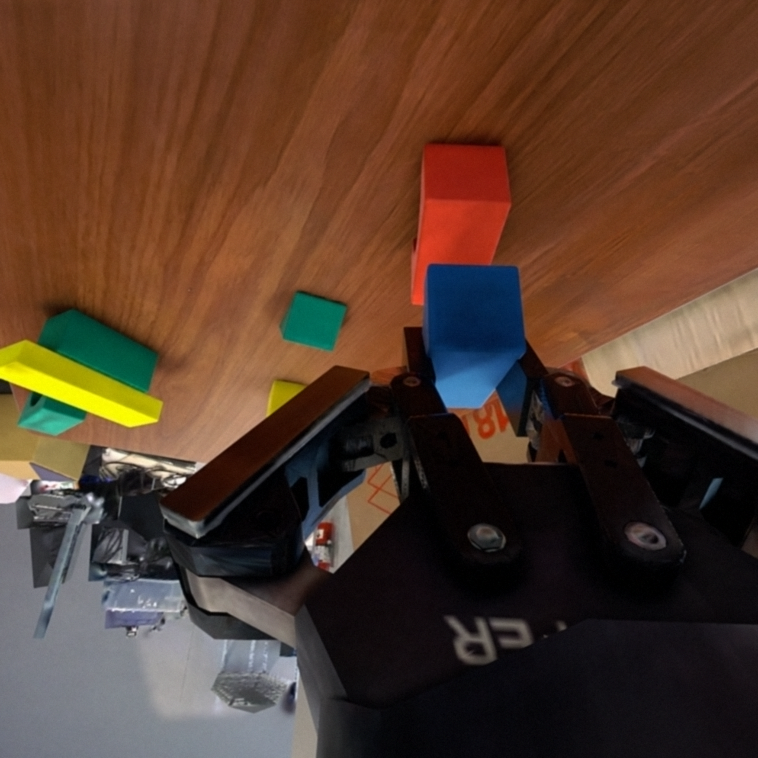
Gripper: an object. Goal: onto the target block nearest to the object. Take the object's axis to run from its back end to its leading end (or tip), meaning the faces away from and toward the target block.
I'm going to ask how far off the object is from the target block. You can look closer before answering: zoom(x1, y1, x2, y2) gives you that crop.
zoom(260, 170, 590, 500)
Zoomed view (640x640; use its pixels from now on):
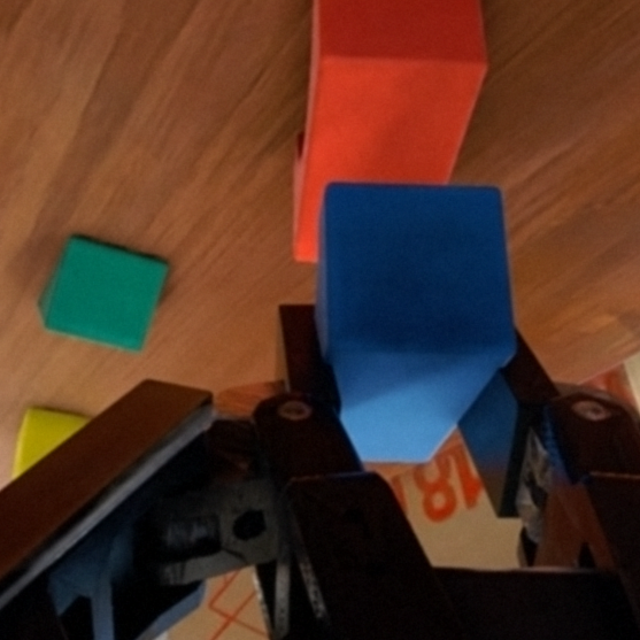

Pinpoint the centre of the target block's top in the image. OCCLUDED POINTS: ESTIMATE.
(377, 178)

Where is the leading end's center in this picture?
(381, 269)

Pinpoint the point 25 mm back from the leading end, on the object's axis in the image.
(386, 392)

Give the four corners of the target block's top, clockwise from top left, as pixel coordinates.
(319, 58), (491, 65), (420, 268), (292, 263)

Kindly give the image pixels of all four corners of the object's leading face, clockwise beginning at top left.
(325, 178), (503, 183), (421, 336), (292, 332)

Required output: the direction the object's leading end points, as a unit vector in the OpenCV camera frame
[0.02, -0.94, 0.34]

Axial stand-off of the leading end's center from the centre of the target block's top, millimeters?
22.4 mm

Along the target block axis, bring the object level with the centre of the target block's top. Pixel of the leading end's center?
(376, 178)

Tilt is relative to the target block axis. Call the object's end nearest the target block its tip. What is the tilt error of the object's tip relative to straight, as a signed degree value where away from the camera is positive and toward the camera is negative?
-7°

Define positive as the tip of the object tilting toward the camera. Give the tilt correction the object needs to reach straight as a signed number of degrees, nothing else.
-7

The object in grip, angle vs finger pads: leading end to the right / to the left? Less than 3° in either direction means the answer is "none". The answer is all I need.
none

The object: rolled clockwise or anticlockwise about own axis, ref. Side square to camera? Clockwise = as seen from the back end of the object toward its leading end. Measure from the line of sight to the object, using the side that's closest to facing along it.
clockwise
